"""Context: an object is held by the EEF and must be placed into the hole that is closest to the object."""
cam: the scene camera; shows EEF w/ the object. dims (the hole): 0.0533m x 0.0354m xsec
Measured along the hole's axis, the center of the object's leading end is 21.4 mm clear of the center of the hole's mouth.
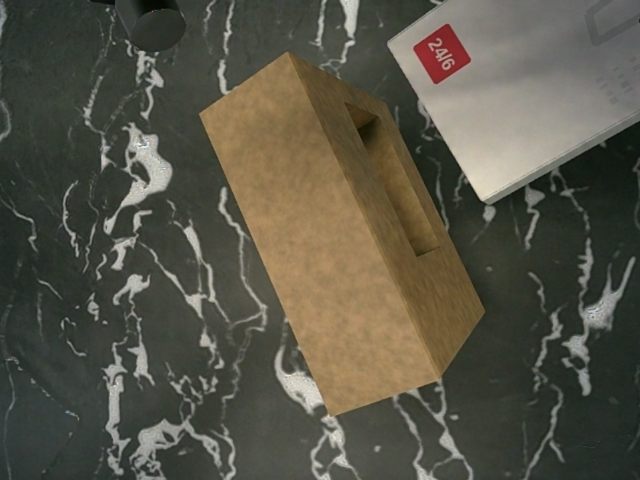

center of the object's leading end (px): [440, 130]
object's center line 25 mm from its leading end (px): [516, 81]
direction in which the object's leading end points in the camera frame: [-0.81, 0.49, 0.32]
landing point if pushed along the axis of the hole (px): [380, 163]
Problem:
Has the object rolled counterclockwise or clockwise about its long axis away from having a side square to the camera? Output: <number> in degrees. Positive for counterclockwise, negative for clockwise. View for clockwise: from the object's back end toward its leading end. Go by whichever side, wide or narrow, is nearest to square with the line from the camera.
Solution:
-12
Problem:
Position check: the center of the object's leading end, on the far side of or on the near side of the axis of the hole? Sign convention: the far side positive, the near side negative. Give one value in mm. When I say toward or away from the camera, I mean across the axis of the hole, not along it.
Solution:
-8.2
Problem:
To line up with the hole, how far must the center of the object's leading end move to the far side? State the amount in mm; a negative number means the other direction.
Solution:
8.2
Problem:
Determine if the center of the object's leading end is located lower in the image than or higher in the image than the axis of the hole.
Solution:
higher
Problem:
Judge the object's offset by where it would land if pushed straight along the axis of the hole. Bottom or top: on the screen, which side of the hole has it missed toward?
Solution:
top
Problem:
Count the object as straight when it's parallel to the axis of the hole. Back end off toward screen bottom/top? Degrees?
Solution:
Toward screen top, 4°
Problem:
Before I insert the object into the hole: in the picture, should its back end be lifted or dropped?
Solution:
Dropped
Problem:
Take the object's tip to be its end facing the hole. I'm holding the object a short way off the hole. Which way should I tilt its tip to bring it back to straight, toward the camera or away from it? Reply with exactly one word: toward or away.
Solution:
away
